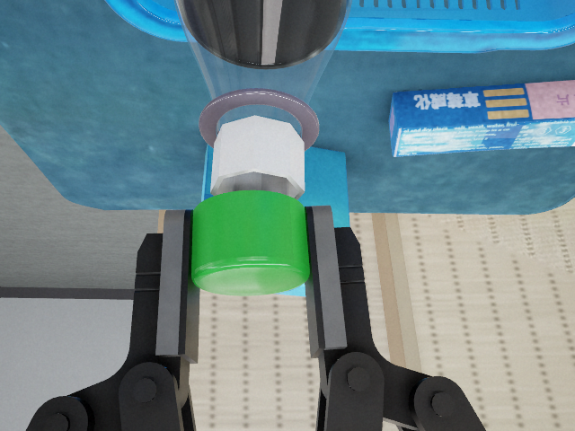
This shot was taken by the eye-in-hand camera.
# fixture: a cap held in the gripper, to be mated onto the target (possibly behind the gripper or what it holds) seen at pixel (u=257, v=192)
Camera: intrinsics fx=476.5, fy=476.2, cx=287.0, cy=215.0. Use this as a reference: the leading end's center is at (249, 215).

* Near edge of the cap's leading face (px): (250, 190)
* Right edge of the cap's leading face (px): (305, 214)
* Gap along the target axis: 0.43 cm
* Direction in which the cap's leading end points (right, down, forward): [-0.06, -0.91, 0.40]
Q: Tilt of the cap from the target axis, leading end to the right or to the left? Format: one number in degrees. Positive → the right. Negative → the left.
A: -3
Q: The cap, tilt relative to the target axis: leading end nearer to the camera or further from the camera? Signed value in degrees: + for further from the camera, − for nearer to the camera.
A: -1
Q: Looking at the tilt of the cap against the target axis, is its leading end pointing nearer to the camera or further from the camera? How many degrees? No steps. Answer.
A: Nearer, 1 degree
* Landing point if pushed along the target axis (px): (250, 201)
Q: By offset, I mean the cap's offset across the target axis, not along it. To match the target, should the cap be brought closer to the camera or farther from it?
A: Closer
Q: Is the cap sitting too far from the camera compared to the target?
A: Yes
